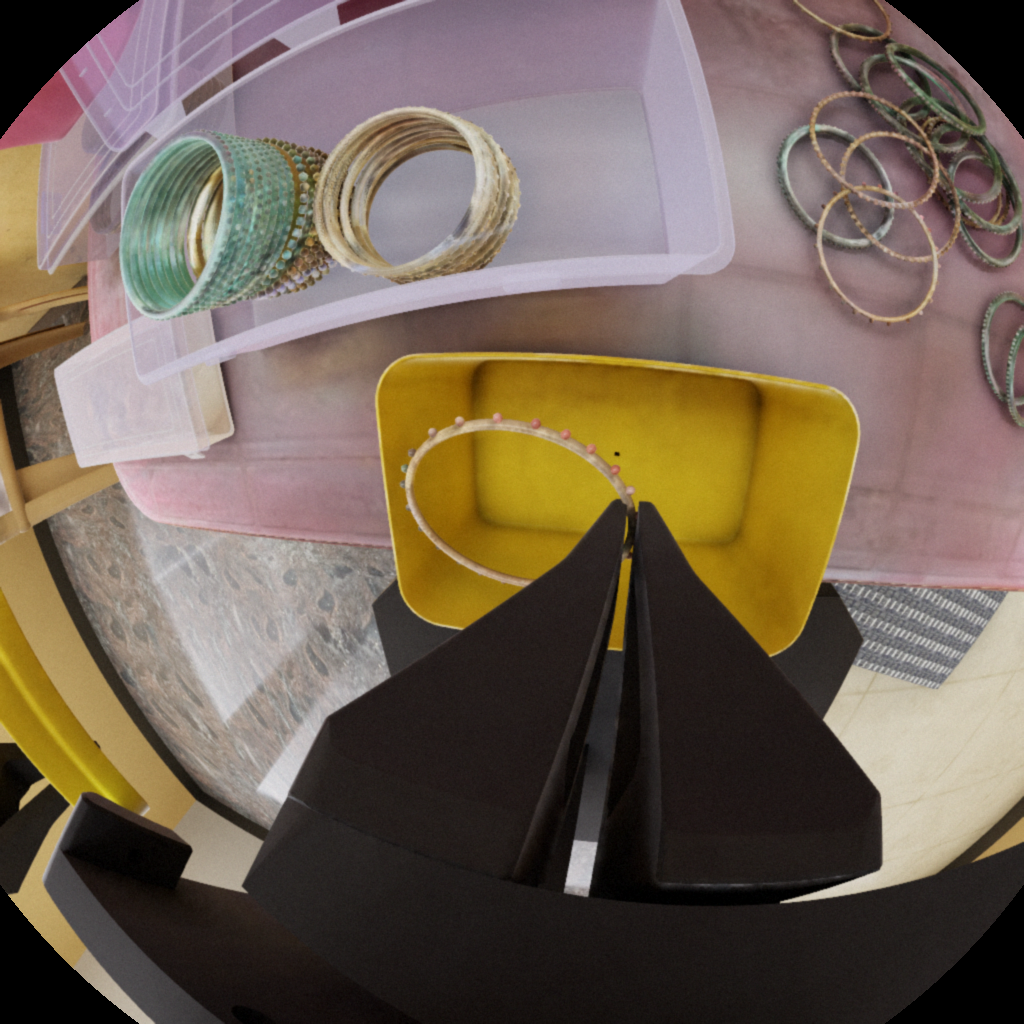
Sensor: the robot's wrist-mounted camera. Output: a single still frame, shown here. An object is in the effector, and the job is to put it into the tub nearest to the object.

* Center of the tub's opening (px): [612, 523]
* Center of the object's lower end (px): [517, 514]
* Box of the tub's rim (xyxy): [378, 360, 863, 657]
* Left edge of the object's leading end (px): [403, 486]
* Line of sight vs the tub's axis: 25°
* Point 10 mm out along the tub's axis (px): [611, 541]
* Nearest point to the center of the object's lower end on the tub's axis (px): [611, 544]
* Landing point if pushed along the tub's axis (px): [527, 496]
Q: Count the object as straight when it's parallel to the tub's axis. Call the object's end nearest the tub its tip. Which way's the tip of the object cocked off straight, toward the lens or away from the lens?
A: Toward
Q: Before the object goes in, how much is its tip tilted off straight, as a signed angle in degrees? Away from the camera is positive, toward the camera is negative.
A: -24°
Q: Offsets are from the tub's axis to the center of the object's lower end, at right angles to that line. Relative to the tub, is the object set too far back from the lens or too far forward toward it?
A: Too far forward toward the lens, 1 mm.
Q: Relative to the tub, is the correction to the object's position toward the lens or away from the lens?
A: Away from the lens
